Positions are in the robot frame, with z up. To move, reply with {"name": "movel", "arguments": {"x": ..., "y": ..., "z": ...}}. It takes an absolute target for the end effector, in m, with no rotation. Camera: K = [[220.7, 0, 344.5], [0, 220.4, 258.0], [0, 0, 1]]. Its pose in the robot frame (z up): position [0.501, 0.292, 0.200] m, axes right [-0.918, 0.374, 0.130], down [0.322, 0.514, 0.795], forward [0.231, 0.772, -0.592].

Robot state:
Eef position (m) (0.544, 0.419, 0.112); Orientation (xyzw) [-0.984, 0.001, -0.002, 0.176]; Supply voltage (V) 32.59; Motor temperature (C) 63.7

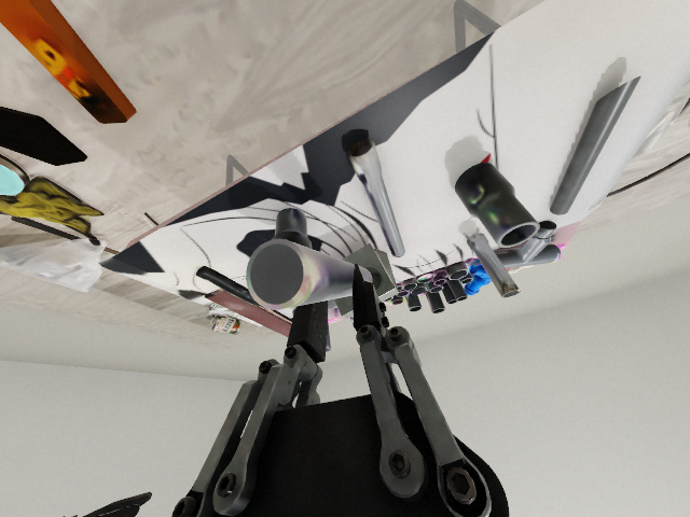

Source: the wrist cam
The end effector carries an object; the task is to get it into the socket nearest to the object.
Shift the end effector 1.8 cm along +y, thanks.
{"name": "movel", "arguments": {"x": 0.544, "y": 0.437, "z": 0.112}}
